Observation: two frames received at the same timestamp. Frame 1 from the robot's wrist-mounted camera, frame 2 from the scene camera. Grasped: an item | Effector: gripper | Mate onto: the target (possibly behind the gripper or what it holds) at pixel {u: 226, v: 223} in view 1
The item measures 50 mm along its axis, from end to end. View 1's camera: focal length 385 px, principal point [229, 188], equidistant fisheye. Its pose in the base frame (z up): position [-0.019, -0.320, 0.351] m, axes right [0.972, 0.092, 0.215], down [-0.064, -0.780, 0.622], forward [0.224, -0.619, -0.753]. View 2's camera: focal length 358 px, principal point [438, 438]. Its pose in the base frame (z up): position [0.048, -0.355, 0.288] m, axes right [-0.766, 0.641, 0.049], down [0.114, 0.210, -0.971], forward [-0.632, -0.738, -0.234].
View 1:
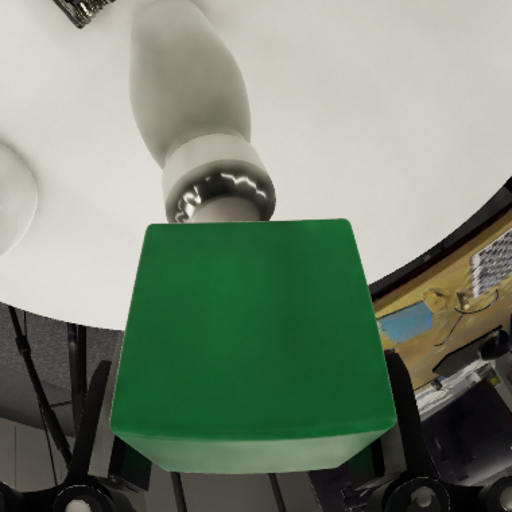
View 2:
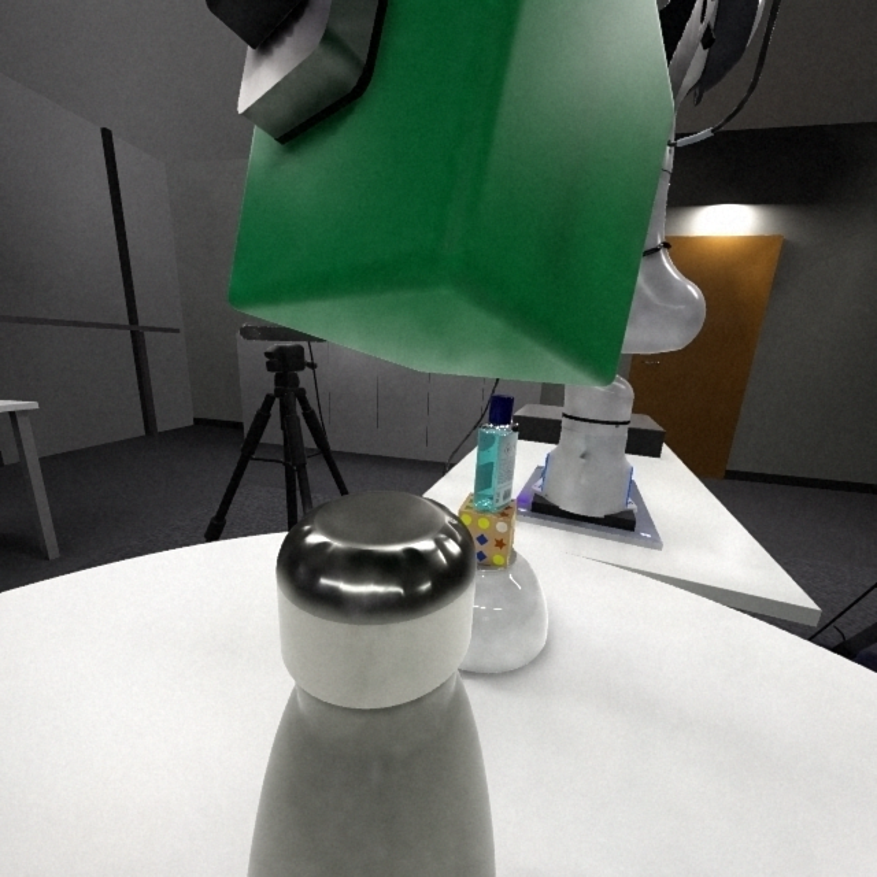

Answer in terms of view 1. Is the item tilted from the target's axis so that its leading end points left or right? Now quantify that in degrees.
13 deg right

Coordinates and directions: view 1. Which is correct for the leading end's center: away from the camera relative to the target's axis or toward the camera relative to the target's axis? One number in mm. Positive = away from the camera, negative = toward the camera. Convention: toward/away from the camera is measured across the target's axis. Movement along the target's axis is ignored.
-11.4

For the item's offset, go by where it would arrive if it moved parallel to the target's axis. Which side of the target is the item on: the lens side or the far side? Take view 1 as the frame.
the lens side
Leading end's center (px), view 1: [249, 280]
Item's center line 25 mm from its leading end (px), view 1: [251, 361]
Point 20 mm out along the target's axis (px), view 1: [239, 265]
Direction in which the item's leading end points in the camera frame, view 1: [0.01, -0.65, 0.76]
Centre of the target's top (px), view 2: [381, 513]
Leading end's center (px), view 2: [427, 350]
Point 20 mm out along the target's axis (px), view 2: [382, 424]
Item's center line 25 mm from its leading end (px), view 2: [455, 205]
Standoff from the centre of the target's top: 35.0 mm
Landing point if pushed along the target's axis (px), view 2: [420, 532]
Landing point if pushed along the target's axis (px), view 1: [223, 200]

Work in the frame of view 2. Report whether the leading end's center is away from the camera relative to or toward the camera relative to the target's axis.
Toward

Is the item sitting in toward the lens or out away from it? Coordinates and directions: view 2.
in
